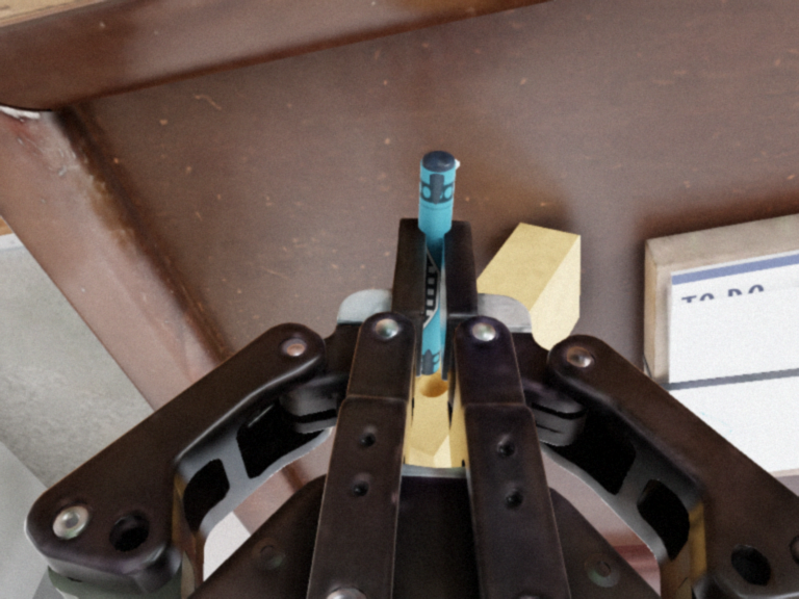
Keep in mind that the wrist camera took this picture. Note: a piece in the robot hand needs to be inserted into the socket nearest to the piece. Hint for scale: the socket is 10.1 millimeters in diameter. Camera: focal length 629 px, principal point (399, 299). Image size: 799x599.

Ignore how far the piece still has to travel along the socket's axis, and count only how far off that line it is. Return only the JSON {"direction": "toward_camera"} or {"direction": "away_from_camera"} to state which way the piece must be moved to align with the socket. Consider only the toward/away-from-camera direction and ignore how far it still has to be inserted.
{"direction": "toward_camera"}

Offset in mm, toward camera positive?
-3.9 mm

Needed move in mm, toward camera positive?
3.9 mm

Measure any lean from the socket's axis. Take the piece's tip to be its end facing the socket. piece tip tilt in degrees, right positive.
-10.3

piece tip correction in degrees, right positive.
10.3

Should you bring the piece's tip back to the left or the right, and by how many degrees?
The right, 10.3°

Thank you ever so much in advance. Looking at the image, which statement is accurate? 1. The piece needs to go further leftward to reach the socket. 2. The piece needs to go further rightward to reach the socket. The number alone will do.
2

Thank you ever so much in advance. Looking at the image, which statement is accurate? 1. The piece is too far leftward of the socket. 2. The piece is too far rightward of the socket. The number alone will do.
1

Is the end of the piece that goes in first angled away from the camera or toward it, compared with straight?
away

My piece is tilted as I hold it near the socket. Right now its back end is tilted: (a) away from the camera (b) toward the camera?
b
